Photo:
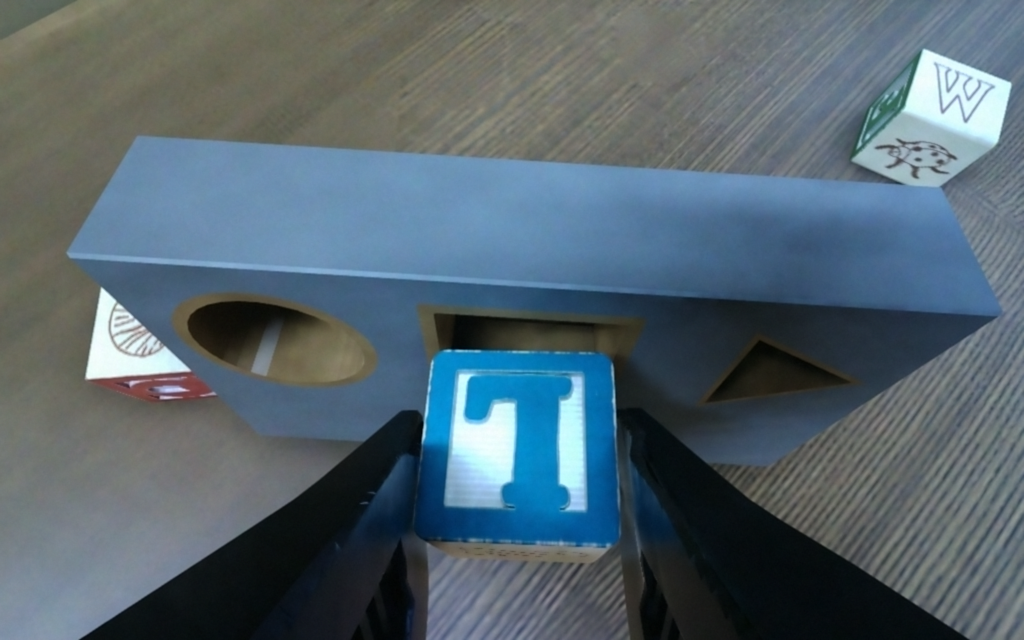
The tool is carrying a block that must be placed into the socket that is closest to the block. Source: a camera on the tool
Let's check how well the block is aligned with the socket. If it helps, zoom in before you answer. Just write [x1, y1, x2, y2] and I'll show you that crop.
[330, 170, 750, 590]
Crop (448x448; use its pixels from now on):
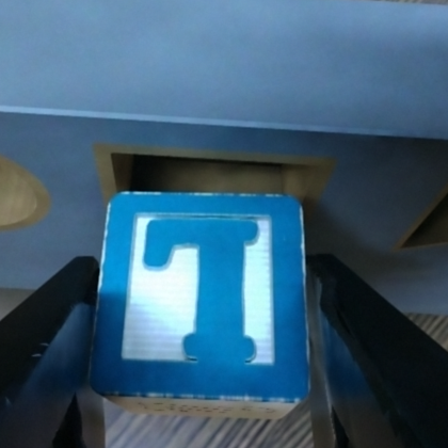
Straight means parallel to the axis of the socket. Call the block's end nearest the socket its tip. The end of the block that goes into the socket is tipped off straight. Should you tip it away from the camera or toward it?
away
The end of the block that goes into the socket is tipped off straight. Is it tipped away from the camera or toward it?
toward
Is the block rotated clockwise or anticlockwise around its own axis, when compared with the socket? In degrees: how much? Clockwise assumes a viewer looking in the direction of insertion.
Anticlockwise, 5 degrees
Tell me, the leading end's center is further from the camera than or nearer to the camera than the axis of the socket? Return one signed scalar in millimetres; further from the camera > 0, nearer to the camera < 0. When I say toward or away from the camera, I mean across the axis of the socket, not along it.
4.1
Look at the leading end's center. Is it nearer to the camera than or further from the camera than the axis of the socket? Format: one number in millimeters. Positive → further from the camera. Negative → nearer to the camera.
4.1
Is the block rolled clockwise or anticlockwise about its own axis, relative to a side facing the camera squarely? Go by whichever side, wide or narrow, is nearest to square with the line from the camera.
Anticlockwise
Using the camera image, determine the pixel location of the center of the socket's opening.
[208, 205]
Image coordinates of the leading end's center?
[207, 226]
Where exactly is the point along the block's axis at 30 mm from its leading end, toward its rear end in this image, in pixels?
[201, 406]
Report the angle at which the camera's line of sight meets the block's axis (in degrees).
69 degrees
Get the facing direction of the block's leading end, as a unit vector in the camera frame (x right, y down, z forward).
[0.04, -0.88, 0.47]
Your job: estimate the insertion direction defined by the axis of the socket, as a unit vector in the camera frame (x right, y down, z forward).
[0.05, -0.85, 0.52]
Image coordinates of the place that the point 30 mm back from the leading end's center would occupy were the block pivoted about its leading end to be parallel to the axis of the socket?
[199, 405]
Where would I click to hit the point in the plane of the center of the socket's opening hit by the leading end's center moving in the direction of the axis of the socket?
[207, 215]
